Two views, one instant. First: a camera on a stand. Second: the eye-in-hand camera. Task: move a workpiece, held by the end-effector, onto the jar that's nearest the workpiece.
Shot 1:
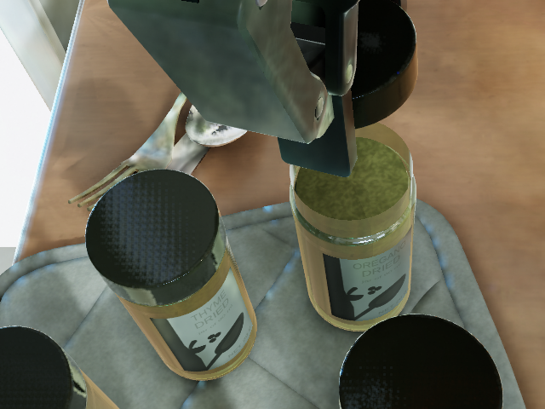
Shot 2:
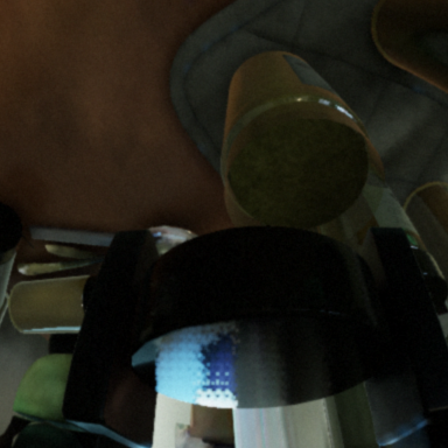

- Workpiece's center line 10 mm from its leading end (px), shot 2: (261, 359)
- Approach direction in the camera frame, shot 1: [0.12, 0.52, 0.84]
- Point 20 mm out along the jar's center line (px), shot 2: (315, 224)
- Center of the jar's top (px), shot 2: (301, 176)
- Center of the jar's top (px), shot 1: (351, 182)
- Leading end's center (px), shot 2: (258, 310)
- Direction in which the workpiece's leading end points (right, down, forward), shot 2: [-0.10, -0.76, 0.64]
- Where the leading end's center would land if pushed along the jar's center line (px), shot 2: (251, 195)
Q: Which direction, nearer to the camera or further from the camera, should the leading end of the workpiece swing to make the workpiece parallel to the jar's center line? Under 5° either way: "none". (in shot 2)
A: none
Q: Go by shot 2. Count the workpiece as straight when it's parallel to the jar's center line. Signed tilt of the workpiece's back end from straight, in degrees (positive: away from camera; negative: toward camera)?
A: +3.9°
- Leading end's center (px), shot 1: (344, 74)
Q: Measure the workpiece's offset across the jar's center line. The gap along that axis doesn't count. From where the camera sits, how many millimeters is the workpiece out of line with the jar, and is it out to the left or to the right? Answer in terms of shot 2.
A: 14.1 mm, to the left
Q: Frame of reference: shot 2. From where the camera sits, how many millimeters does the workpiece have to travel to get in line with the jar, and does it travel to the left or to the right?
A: 14.1 mm, to the right
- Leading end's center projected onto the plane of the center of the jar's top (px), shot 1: (349, 146)
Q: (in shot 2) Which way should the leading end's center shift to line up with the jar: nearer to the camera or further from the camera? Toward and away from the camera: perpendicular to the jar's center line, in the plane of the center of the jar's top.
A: Nearer
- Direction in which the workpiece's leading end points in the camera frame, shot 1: [0.18, 0.55, 0.82]
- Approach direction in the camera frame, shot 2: [-0.11, -0.71, 0.69]
